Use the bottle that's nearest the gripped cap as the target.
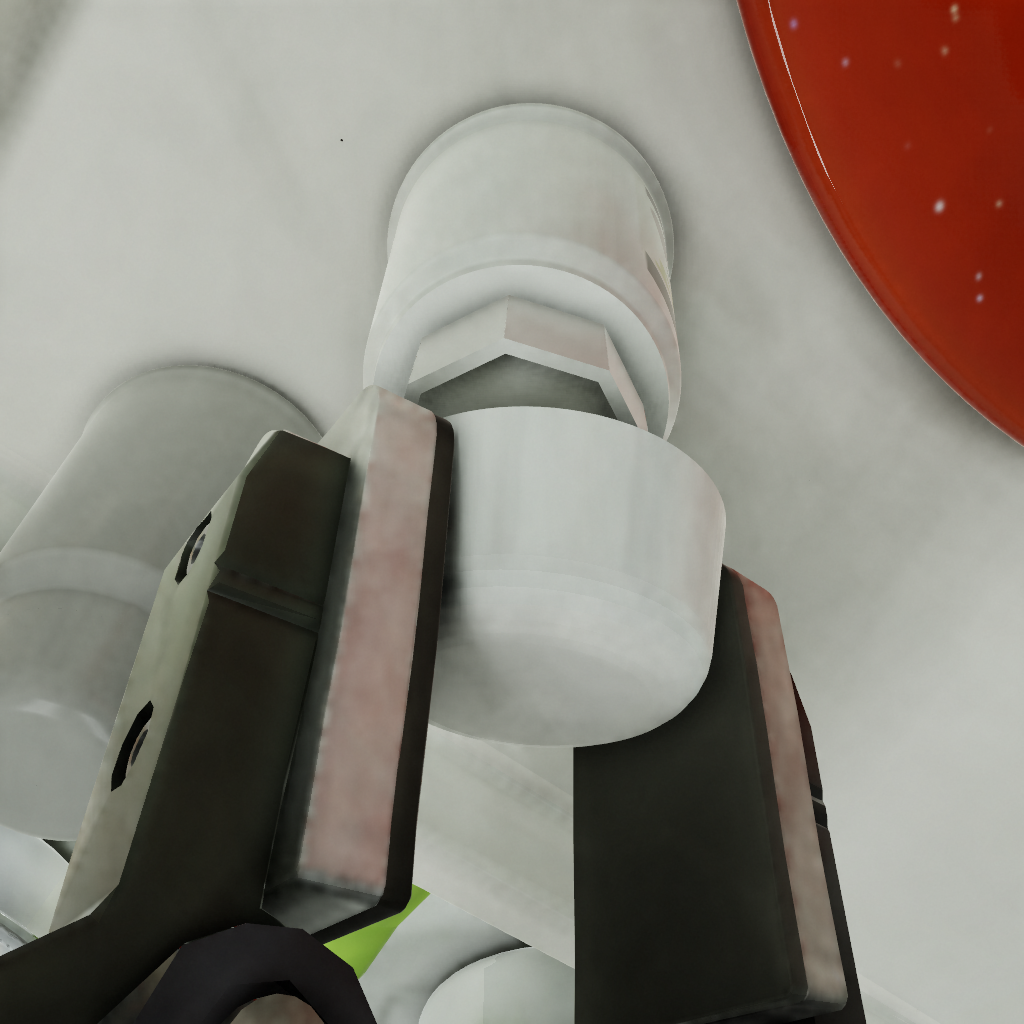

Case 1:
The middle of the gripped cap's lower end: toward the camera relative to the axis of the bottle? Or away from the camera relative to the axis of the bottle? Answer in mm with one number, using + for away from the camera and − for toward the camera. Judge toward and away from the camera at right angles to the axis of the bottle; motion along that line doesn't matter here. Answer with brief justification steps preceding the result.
Leading end at (539,526), bottle at (516,464)
Gap along the axis ≈ 10.5 mm
Pushed straight on, it lands at (541,466)
Its miss has a component of 1.1 px away from the camera
Scale that way ≈ 8.81 px/mm
Offset = 1.1 / 8.81 = 0.1 mm
Final answer: 0.1

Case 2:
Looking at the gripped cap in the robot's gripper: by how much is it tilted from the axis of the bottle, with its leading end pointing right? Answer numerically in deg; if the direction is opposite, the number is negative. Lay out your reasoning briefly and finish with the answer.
Leading end at (539,526)
10 mm back along its center line: (531,627)
If it were straight, that would be at (538,596)
The difference has a component of 5.3 px left
At about 12.34 px/mm, that's 5.3 / 12.34 = 0.4 mm
Its rear end leans asin(0.4 / 10) = 2° that way, so its leading end points right
Final answer: 2

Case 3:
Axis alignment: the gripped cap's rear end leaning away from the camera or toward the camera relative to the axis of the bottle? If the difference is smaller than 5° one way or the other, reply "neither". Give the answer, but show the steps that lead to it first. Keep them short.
If it were straight, the gripped cap would be seen about 34° from end-on
It's seen about 57° from end-on
Its rear end leans 57 - 34 = 23° away from the camera, so its leading end points toward the camera
Final answer: away

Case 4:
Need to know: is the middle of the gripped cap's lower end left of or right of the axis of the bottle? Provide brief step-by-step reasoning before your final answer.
Leading end at (539,526), bottle at (516,464)
Gap along the axis ≈ 10.5 mm
Pushed straight on, it lands at (541,466)
Its miss has a component of 24.8 px right
Scale that way ≈ 10.18 px/mm
Offset = 24.8 / 10.18 = 2.4 mm
Final answer: right
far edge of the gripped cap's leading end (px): (537,612)
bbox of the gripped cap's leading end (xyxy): [359, 406, 725, 612]
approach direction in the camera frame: [0.04, -0.55, 0.84]
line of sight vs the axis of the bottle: 30°
